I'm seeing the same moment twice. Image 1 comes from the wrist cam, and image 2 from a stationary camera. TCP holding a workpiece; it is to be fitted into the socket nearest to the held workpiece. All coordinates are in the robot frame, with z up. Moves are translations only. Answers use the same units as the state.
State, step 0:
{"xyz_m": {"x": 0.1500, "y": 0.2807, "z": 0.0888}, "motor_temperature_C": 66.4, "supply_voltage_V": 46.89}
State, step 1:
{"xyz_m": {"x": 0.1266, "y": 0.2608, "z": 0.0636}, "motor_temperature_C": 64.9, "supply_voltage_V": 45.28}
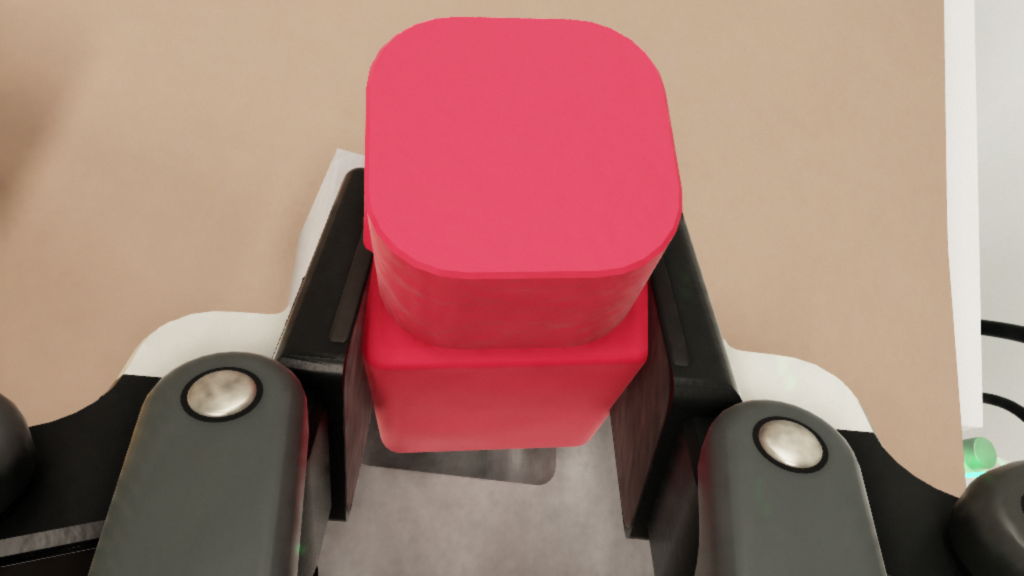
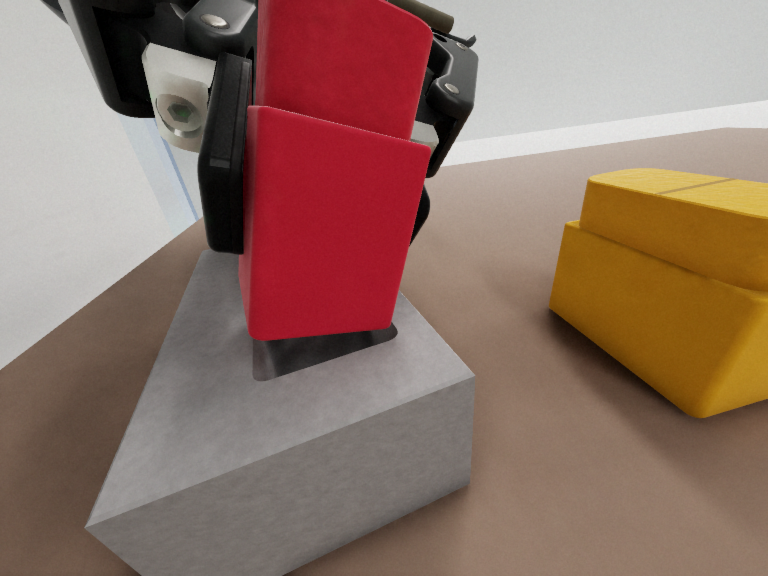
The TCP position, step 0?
{"x": 0.1500, "y": 0.2807, "z": 0.0888}
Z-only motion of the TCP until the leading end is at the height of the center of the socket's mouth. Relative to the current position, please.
{"x": 0.0000, "y": 0.0000, "z": -0.0073}
